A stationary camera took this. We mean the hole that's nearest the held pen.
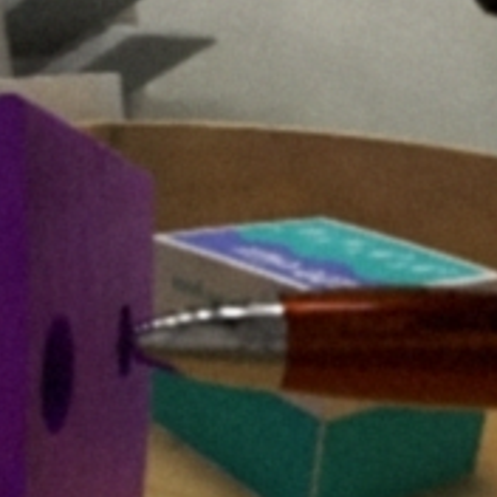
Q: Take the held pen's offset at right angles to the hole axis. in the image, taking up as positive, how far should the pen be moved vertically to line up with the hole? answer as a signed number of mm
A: -3.8 mm

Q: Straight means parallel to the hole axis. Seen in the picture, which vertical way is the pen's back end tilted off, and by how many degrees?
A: Up, 5°

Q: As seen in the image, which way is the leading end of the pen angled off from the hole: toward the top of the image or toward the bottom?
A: bottom

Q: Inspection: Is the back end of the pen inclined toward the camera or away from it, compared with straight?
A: The back end is inclined 13° away from the camera.

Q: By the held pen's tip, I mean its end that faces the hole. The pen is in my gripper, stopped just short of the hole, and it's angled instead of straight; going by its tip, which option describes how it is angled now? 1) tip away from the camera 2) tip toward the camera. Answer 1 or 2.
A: 2

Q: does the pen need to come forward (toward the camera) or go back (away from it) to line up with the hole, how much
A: forward, 2.5 mm
